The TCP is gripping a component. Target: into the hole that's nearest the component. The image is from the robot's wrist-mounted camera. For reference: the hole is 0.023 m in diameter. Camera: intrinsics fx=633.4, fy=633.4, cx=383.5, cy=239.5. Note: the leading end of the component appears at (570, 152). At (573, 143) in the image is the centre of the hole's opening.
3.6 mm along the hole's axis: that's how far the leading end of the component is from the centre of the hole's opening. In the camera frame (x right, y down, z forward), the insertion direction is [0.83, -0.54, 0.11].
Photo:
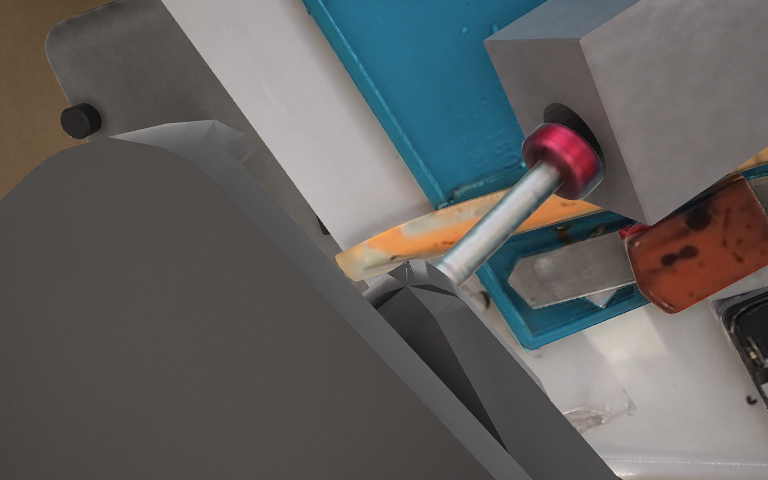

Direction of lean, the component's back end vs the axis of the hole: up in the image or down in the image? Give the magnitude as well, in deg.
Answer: Down, 11°
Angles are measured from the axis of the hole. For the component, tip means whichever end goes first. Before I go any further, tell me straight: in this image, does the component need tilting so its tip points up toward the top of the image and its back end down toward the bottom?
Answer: No
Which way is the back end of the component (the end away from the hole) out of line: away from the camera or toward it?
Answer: Toward it
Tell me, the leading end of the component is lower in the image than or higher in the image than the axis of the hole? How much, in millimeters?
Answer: Lower, 1.5 mm
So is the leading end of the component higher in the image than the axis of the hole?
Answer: No
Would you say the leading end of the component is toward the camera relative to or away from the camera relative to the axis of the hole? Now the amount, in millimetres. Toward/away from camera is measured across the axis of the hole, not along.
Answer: Toward, 3.8 mm
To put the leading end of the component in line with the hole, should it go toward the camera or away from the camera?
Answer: Away
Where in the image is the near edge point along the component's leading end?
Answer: (589, 139)
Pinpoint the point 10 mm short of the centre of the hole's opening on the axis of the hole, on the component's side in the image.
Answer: (540, 165)
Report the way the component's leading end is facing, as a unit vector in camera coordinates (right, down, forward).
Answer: [0.71, -0.68, 0.19]
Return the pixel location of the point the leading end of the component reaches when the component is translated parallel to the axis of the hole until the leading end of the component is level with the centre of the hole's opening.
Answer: (582, 144)
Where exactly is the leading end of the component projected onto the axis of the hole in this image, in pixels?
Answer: (561, 151)
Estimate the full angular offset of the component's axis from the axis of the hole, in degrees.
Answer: 12°
